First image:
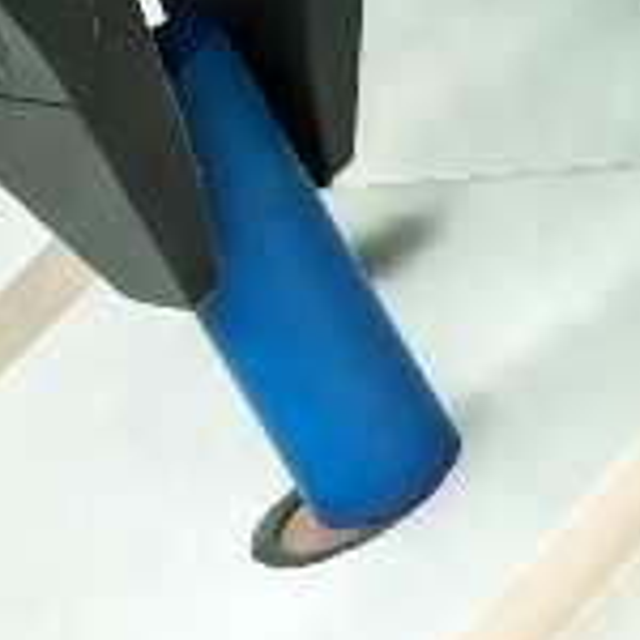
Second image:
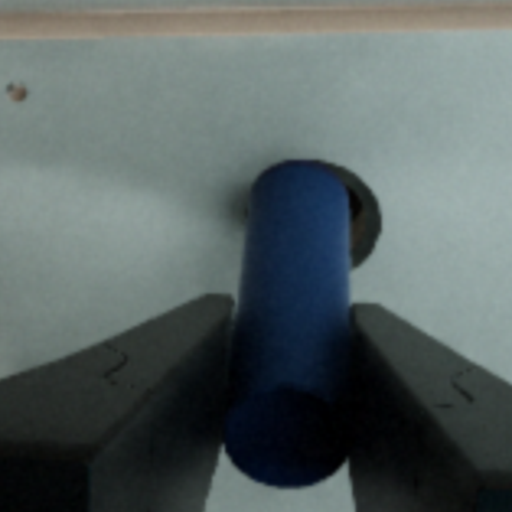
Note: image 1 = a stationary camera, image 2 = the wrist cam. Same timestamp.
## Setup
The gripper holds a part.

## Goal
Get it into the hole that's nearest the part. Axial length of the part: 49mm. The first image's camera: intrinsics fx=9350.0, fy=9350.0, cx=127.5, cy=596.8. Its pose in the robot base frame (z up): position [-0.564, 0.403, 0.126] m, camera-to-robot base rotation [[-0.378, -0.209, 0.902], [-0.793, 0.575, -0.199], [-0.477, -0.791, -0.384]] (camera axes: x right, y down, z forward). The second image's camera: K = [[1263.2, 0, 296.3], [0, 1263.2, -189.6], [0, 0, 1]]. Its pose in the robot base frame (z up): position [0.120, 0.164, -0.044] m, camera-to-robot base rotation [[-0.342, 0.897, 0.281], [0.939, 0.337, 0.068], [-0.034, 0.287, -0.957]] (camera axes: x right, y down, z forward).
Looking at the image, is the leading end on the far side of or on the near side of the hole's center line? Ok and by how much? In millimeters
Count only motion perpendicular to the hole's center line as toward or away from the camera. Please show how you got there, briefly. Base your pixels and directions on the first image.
The first image: leading end at (390, 482), hole at (353, 498)
The second image: leading end at (298, 201), hole at (312, 220)
Let g be the gap along the axis, d the offset away from the first image's camera, and s the offset to the right in the first image
s ≈ 3.9 mm
In the first image it looks -0.5 mm out along the axis: 0.92 g + 0.39 d = -0.5
In the second image it looks -2.3 mm across the axis (right is positive): -0.54 d - 0.84 s = -2.3
Solving: g = 0.2 mm, d = -1.8 mm
So: near side, 1.8 mm
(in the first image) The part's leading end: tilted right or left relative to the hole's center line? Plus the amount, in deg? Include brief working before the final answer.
Leading end at (390, 482)
30 mm back along its center line: (241, 228)
If it were straight, that would be at (242, 228)
The difference has a component of 1.0 px left
At about 10.64 px/mm, that's 1.0 / 10.64 = 0.1 mm
Its rear end leans asin(0.1 / 30) = 0° that way
So: 0°
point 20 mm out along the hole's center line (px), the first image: (254, 330)
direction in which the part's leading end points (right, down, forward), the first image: [0.48, 0.79, 0.38]
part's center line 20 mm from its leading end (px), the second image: (294, 283)
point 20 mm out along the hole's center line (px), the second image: (309, 303)
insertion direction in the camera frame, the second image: [0.03, -0.29, 0.96]
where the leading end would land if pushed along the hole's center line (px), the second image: (298, 200)
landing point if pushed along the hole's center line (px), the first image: (392, 484)
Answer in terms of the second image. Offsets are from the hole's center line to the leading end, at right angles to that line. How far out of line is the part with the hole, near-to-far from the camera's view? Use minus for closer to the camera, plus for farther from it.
-3.5 mm
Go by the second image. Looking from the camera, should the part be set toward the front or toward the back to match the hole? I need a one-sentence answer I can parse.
It should be set toward the back.
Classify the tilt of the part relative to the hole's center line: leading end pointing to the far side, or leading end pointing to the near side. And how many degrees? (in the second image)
0°
